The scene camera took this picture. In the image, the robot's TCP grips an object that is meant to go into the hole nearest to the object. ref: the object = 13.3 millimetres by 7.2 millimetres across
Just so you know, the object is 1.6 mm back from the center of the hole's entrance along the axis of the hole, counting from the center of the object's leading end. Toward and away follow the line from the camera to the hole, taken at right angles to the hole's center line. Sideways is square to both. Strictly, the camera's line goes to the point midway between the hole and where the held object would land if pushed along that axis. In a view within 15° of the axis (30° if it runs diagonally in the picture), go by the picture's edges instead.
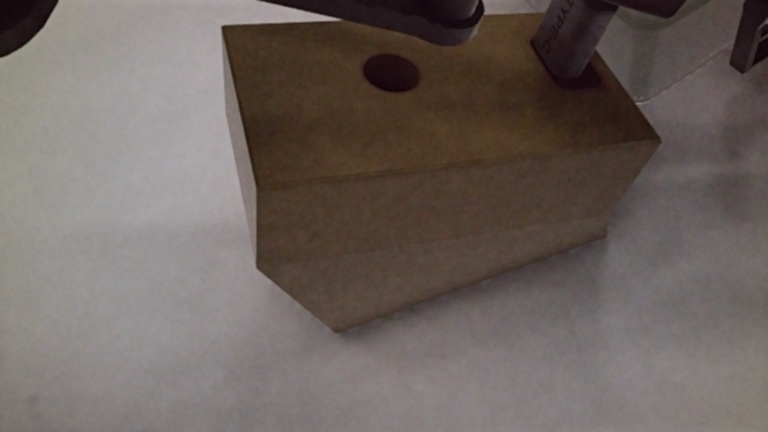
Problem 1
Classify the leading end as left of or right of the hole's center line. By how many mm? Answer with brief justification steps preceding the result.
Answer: Leading end at [555, 57], hole at [565, 61]
Gap along the axis ≈ 1.6 mm
Pushed straight in, it lands at [553, 63]
Its miss has a component of 10.3 px left
Scale that way ≈ 4.68 px/mm
Offset = 10.3 / 4.68 = 2.2 mm
Answer: 2.2 mm left
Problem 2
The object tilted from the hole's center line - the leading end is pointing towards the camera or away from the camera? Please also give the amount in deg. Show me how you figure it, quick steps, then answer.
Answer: Leading end at [555, 57]
10 mm back along its center line: [576, 17]
If it were straight, that would be at [574, 17]
The difference has a component of 1.2 px away from the camera
At about 2.66 px/mm, that's 1.2 / 2.66 = 0.5 mm
Its back end leans asin(0.5 / 10) = 3° that way, so its leading end points towards the camera
Answer: 3 degrees towards
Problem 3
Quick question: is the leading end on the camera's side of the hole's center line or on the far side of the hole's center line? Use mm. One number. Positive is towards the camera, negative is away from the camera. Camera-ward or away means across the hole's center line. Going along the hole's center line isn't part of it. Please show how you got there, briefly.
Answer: Leading end at [555, 57], hole at [565, 61]
Gap along the axis ≈ 1.6 mm
Pushed straight in, it lands at [553, 63]
Its miss has a component of 6.3 px towards the camera
Scale that way ≈ 2.68 px/mm
Offset = 6.3 / 2.68 = 2.4 mm
Answer: 2.4
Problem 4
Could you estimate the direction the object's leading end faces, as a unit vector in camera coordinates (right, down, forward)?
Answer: [-0.22, 0.62, 0.76]
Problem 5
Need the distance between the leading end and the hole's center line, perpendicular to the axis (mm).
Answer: 3.2
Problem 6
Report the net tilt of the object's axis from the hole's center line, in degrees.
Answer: 4
